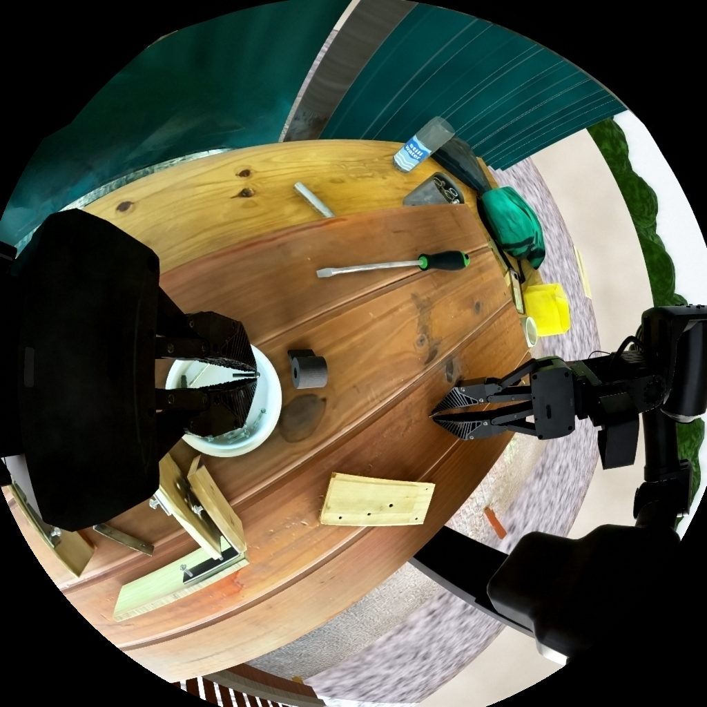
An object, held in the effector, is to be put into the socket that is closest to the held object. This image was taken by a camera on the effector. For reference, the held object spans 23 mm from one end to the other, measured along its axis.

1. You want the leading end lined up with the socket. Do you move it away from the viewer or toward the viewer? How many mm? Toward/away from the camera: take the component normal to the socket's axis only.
Unclear from this view: somewhere between 4.0 mm toward and 11.0 mm away. I'd look again from closer, or from another side.
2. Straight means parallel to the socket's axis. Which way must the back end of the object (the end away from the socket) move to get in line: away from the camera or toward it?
Toward it
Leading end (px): (260,374)
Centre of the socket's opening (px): (295,372)
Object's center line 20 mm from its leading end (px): (235,375)
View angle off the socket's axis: 75°
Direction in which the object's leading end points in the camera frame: [0.97, -0.03, 0.26]
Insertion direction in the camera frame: [0.89, -0.02, 0.46]
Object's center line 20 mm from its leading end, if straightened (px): (235,375)
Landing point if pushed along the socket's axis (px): (298,372)
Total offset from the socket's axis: 8.5 mm
